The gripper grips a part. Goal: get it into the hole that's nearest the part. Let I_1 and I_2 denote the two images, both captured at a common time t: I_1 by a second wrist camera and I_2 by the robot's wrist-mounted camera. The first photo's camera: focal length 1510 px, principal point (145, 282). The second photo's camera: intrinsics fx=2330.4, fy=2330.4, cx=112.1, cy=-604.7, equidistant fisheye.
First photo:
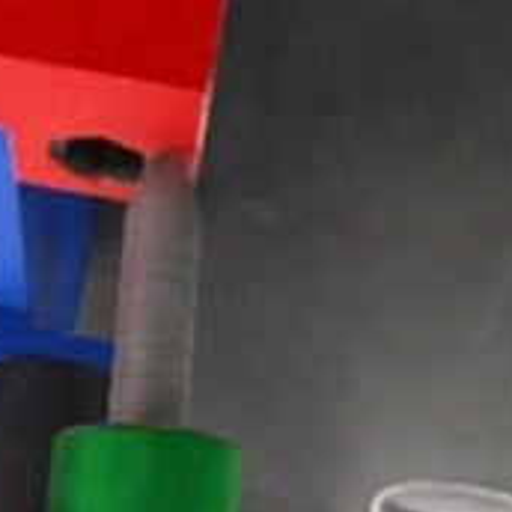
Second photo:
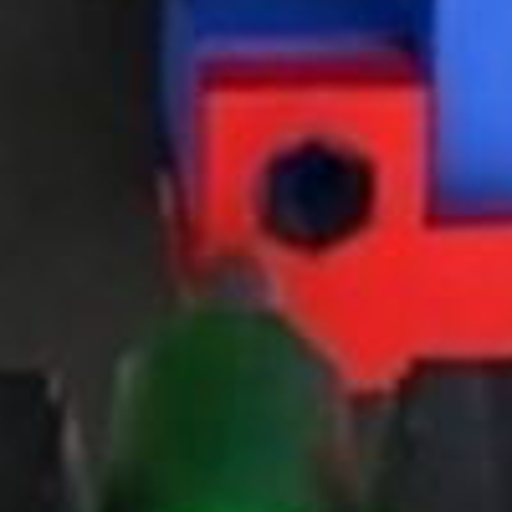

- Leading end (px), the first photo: (168, 156)
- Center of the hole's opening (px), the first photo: (101, 161)
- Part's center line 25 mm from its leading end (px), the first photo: (145, 456)
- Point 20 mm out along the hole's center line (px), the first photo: (54, 385)
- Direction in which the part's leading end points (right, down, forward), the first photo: [0.08, -0.94, 0.32]
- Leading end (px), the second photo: (235, 261)
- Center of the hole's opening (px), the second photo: (314, 194)
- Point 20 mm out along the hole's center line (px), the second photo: (353, 300)
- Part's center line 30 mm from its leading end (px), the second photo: (229, 444)
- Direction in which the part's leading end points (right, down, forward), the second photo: [0.06, -0.02, 1.00]
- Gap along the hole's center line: 1 mm
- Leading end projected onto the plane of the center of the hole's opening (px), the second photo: (234, 258)
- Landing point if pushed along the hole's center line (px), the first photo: (169, 150)
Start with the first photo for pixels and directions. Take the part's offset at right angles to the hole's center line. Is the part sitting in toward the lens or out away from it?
in
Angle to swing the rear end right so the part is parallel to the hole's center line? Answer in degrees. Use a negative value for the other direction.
-6
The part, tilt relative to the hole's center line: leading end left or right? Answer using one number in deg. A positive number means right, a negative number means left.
-6
